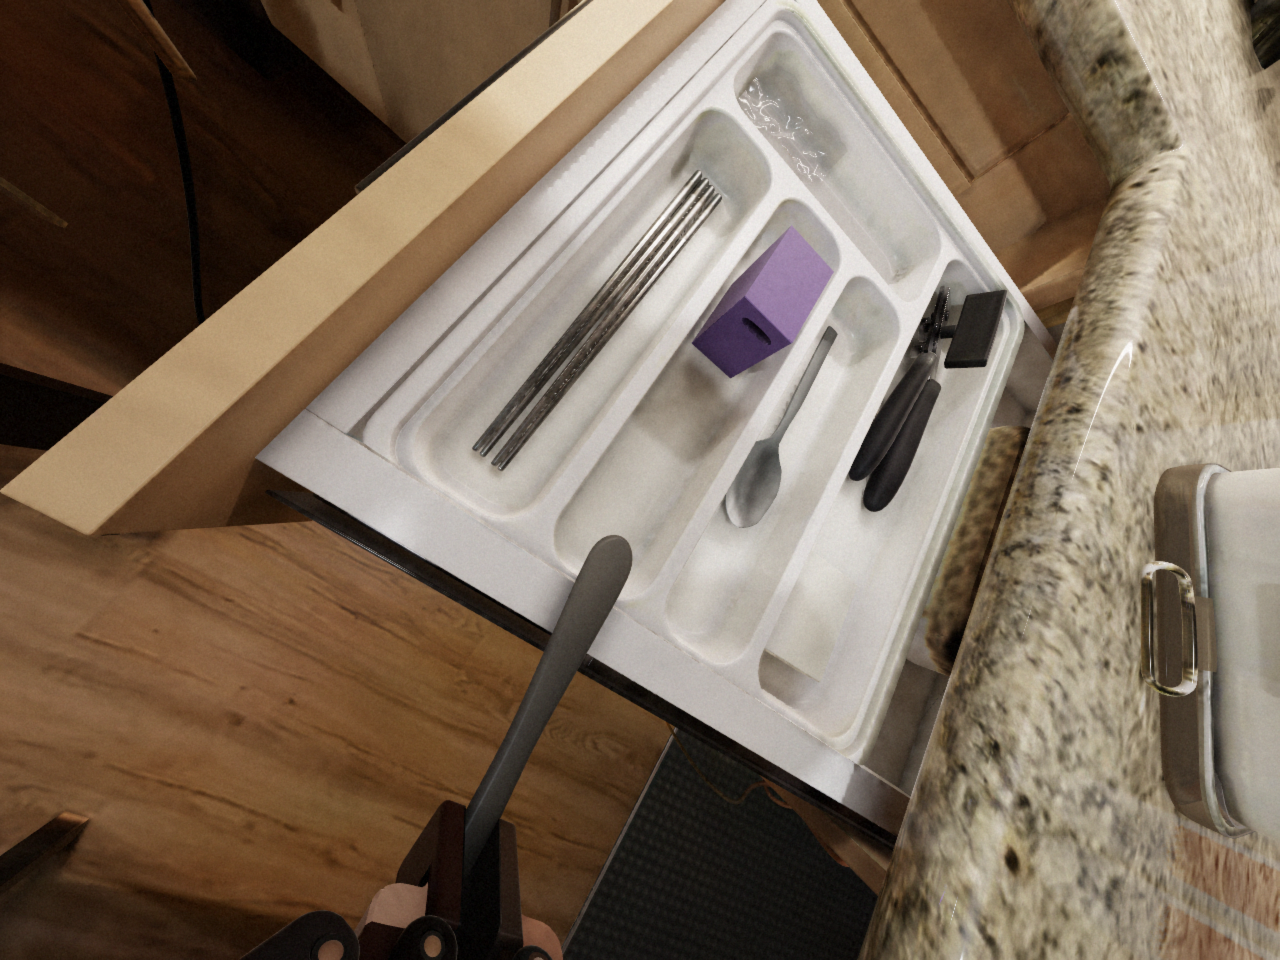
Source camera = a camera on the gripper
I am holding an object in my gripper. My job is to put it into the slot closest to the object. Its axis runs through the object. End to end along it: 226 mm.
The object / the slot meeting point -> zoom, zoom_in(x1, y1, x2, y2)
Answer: zoom_in(340, 210, 930, 800)
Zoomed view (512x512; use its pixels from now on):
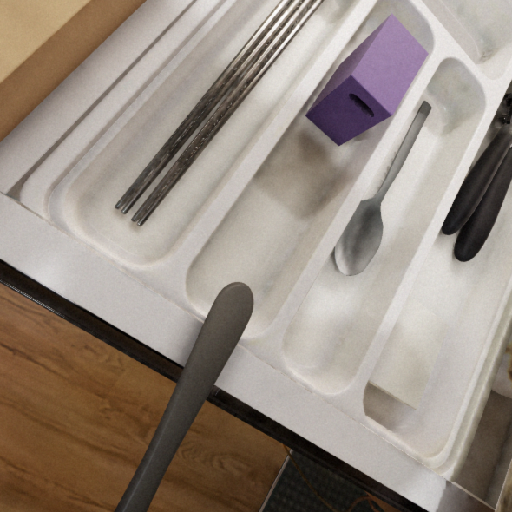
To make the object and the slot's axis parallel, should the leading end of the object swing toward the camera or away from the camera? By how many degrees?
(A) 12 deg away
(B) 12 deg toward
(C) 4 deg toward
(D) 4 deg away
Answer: B
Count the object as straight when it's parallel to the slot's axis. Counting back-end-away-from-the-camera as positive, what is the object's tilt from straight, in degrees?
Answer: -12 degrees
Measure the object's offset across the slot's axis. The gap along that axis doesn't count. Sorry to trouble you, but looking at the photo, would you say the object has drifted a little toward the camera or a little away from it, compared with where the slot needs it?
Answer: toward
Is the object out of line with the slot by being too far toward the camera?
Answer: Yes
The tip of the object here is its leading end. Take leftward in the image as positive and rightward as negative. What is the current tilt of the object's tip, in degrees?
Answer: 5°
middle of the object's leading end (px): [245, 284]
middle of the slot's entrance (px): [361, 105]
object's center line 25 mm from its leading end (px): [221, 330]
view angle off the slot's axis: 48 deg
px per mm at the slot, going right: 1.6
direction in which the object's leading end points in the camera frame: [0.42, -0.78, 0.46]
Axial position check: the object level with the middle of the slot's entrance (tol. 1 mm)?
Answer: no
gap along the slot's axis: 131 mm
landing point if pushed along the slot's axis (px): [361, 100]
